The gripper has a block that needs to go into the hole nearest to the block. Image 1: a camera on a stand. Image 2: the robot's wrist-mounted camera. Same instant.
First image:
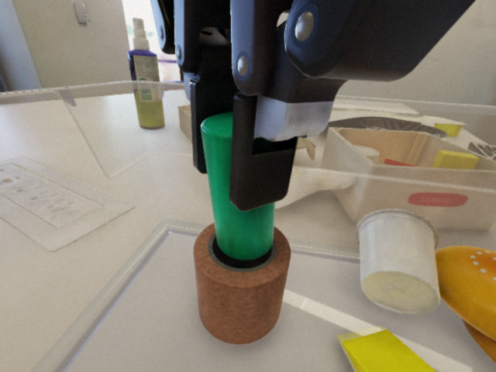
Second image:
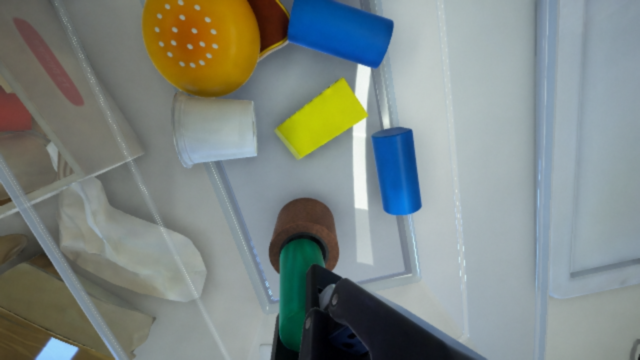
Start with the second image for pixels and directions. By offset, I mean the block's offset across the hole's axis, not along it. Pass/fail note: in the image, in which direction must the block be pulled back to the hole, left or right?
Right
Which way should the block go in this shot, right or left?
It should go right.
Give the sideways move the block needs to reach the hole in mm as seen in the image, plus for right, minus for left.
+2.0 mm
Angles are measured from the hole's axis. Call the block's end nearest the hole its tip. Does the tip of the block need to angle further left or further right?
Further right
